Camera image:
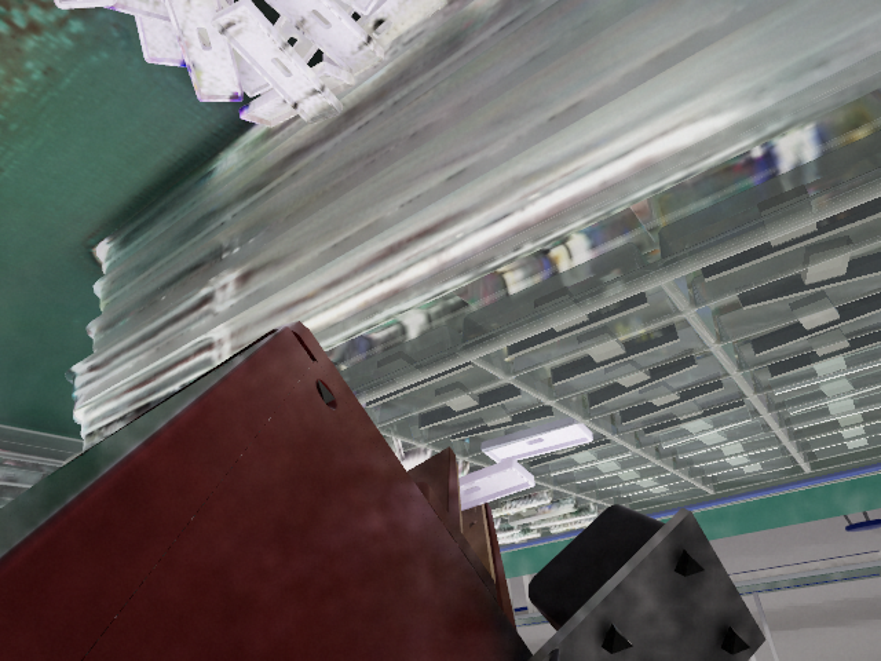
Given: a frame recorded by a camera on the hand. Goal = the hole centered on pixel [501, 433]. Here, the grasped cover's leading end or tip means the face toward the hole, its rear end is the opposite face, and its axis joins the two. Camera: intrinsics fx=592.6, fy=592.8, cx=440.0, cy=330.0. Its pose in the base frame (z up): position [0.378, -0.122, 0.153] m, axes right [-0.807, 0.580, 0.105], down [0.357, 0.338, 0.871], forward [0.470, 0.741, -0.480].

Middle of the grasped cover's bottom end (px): (470, 485)
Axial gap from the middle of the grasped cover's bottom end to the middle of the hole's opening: 14 mm

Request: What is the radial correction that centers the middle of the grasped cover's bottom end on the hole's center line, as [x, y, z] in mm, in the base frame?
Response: [-9.4, 6.1, 0.0]

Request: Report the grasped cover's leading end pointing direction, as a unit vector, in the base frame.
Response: [0.05, 0.30, -0.95]
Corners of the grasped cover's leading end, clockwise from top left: (409, 494), (512, 456), (535, 476), (434, 511)

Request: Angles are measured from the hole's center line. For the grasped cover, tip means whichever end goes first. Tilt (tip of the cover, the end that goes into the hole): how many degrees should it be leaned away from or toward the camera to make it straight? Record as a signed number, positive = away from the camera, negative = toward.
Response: -16.9°

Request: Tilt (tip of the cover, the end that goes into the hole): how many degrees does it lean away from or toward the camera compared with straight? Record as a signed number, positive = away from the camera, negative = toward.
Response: 16.9°

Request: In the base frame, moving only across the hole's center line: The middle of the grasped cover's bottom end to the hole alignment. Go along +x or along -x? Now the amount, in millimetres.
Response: 9 mm -x
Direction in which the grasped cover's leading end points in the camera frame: [0.03, -0.71, 0.71]
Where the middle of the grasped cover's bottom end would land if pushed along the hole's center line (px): (464, 438)

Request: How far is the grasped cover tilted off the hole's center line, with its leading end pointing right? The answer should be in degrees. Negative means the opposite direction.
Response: 5.8

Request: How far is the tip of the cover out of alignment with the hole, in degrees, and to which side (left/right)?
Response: 5.8 degrees, right

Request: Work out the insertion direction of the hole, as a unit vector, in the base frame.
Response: [0.00, 0.00, -1.00]

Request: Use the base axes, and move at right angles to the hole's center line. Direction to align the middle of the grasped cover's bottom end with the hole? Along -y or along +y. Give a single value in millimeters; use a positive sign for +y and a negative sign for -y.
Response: 6
